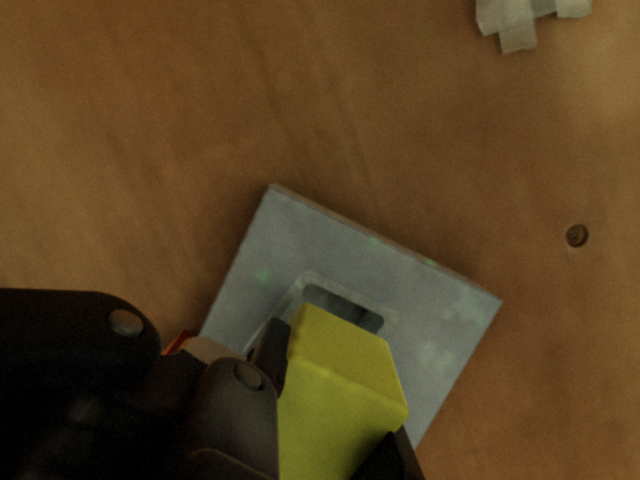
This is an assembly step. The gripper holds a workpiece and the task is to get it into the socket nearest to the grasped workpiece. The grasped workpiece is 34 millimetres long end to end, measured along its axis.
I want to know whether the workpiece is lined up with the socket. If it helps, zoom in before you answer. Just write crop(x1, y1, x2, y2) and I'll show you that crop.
crop(190, 240, 430, 480)
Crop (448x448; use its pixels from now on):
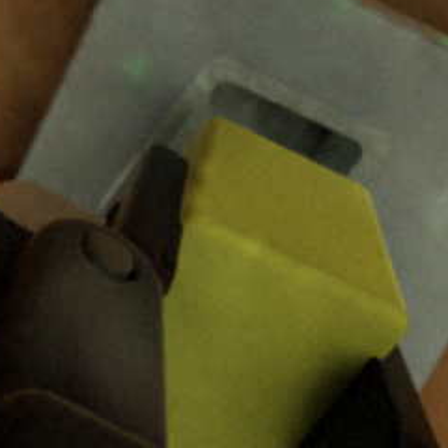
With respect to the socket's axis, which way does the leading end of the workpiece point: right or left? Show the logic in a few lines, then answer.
Leading end at (239, 216)
30 mm back along its center line: (229, 334)
If it were straight, that would be at (243, 335)
The difference has a component of 14.3 px left
At about 8.45 px/mm, that's 14.3 / 8.45 = 1.7 mm
Its rear end leans asin(1.7 / 30) = 3° that way, so its leading end points right
Answer: right
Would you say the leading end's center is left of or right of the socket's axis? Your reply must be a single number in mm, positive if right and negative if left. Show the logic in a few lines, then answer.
Leading end at (239, 216), socket at (244, 176)
Gap along the axis ≈ 14.4 mm
Pushed straight in, it lands at (238, 179)
Its miss has a component of 7.0 px left
Scale that way ≈ 5.57 px/mm
Offset = 7.0 / 5.57 = 1.3 mm
Answer: -1.3
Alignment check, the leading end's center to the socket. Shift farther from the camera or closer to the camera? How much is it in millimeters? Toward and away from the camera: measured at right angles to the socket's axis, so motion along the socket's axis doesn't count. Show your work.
Leading end at (239, 216), socket at (244, 176)
Gap along the axis ≈ 14.4 mm
Pushed straight in, it lands at (238, 179)
Its miss has a component of 2.1 px farther from the camera
Scale that way ≈ 5.25 px/mm
Offset = 2.1 / 5.25 = 0.4 mm
Answer: 0.4 mm closer
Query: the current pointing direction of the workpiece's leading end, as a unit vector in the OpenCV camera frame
[0.04, -0.17, 0.99]
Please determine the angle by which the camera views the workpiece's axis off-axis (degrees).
26
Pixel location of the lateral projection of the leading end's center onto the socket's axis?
(247, 214)
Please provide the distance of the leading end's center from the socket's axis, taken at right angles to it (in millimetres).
1.3
